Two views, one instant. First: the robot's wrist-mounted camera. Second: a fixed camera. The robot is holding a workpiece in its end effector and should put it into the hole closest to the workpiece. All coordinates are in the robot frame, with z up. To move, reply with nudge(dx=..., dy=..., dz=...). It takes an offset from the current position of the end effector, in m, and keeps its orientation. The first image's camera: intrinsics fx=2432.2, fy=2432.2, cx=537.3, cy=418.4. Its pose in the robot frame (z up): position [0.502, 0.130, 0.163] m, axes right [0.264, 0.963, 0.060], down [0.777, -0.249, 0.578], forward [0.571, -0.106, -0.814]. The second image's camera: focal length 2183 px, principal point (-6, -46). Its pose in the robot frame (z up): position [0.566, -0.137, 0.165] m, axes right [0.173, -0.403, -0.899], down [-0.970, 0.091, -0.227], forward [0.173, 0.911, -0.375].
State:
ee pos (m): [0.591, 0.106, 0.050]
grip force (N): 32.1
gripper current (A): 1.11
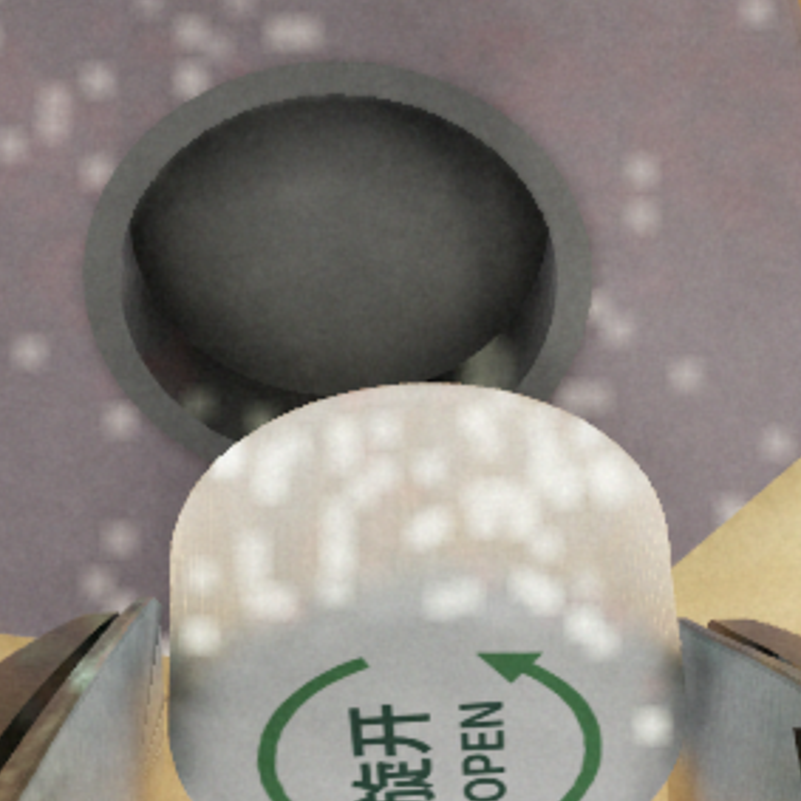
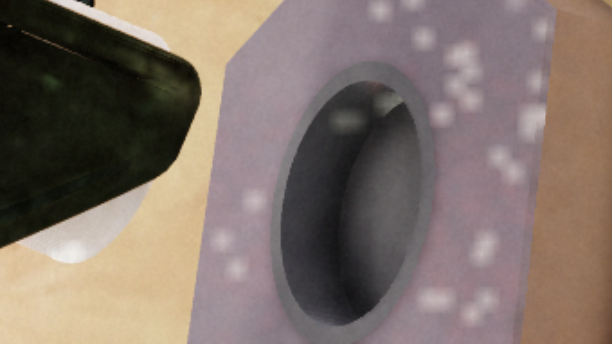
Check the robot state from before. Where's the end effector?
[0.591, 0.106, 0.050]

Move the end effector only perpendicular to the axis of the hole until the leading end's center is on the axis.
nudge(dx=-0.001, dy=-0.005, dz=0.000)
